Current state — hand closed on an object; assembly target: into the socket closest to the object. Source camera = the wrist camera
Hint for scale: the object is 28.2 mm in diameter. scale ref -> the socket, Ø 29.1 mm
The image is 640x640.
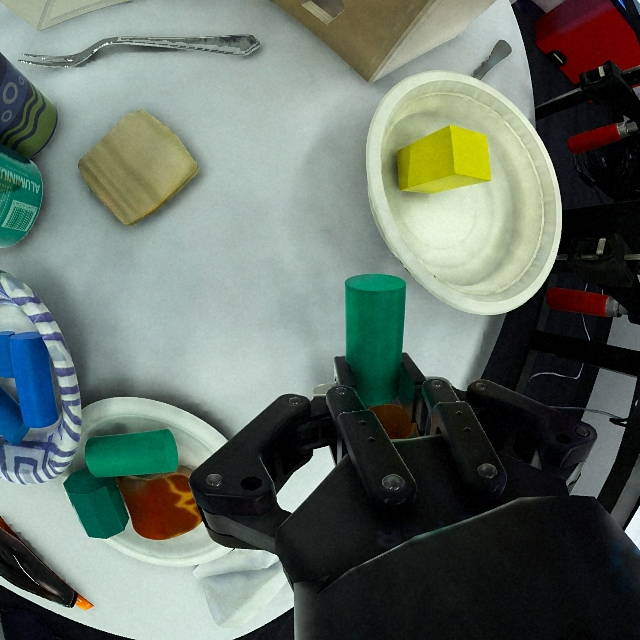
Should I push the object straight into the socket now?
Not yet. Move the object 9.8 mm right and 7.1 mm towards the camera. Then push it straight in.
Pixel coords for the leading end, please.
(372,390)
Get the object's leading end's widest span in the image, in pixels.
53
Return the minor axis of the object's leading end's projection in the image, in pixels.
31
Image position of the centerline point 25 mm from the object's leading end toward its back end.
(373,348)
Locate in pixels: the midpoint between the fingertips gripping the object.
(369,369)
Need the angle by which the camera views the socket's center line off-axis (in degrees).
49
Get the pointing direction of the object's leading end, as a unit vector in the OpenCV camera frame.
[0.04, 0.92, 0.39]
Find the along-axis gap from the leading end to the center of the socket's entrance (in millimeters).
15.3
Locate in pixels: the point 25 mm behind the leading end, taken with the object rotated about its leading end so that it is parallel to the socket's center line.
(374,349)
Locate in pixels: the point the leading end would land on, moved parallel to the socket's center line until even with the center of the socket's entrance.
(370,412)
